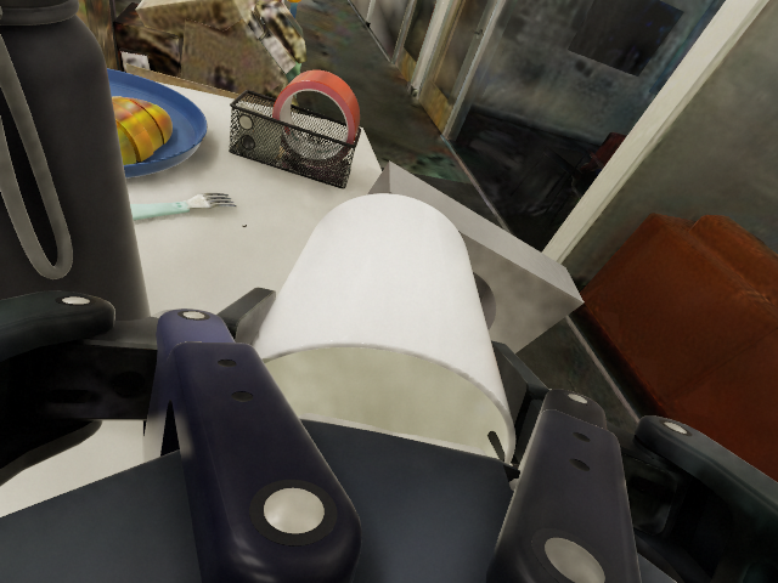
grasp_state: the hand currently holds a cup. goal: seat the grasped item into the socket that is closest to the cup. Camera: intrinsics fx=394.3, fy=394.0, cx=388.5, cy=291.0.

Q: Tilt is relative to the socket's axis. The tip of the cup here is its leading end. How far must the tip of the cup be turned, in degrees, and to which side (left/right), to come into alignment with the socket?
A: 4 degrees, left
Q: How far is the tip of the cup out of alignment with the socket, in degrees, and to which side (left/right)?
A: 4 degrees, right
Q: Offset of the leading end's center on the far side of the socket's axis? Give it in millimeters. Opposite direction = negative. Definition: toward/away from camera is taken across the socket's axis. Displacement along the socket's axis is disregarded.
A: -36.9
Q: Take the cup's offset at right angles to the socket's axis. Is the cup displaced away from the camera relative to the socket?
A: No
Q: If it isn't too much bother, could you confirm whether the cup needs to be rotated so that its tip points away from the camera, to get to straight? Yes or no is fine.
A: No
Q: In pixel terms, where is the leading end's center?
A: (387, 268)
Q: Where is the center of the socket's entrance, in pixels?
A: (421, 317)
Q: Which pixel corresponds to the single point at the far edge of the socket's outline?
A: (422, 361)
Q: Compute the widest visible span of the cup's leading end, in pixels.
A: 162 px
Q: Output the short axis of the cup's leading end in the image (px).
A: 134 px
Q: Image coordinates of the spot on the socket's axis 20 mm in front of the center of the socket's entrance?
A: (424, 350)
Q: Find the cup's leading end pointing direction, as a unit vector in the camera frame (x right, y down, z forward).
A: [0.07, -0.60, 0.79]
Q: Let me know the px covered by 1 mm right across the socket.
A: 2.1
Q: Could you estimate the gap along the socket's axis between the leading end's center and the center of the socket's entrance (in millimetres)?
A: 6.3 mm
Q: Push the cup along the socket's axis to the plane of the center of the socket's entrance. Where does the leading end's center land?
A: (387, 258)
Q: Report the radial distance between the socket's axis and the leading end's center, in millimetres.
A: 39.6 mm
